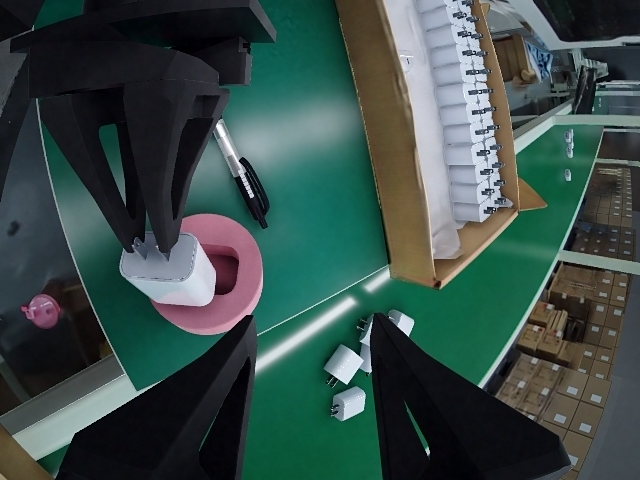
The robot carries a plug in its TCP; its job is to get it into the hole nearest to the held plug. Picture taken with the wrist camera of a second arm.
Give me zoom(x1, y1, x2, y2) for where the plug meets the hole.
zoom(70, 220, 290, 440)
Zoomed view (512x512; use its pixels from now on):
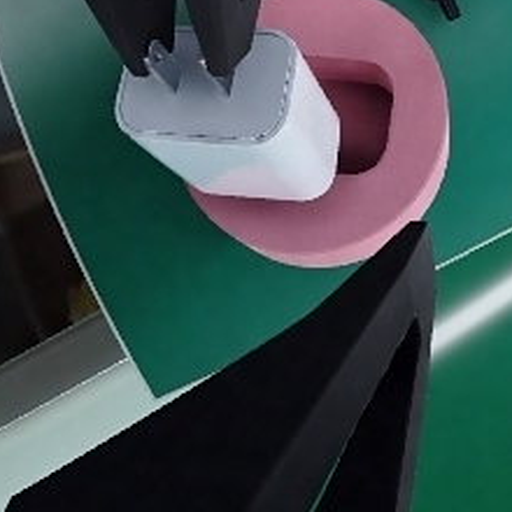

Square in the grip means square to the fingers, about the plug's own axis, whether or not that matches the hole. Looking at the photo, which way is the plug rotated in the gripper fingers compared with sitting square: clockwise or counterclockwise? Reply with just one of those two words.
counterclockwise

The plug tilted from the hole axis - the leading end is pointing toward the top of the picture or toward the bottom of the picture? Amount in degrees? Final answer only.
1 degree down

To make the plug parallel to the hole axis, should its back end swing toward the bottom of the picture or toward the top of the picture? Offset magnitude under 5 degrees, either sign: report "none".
none

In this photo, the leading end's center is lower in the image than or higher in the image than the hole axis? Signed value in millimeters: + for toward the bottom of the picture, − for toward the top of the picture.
12.5

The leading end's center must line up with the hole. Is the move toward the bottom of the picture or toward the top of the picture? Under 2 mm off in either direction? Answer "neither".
Up

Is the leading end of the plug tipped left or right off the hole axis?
Right

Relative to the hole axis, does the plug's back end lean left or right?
Left

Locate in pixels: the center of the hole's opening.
(304, 110)

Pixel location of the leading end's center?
(262, 148)

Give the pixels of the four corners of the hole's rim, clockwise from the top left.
(235, 48), (398, 63), (383, 178), (212, 158)

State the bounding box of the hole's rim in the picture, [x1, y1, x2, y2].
[212, 48, 398, 178]

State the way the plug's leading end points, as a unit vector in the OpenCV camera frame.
[-0.07, 0.44, 0.89]

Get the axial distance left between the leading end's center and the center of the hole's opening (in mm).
3.5

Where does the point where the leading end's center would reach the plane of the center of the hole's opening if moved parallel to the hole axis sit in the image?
(265, 152)

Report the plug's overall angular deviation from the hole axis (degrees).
4
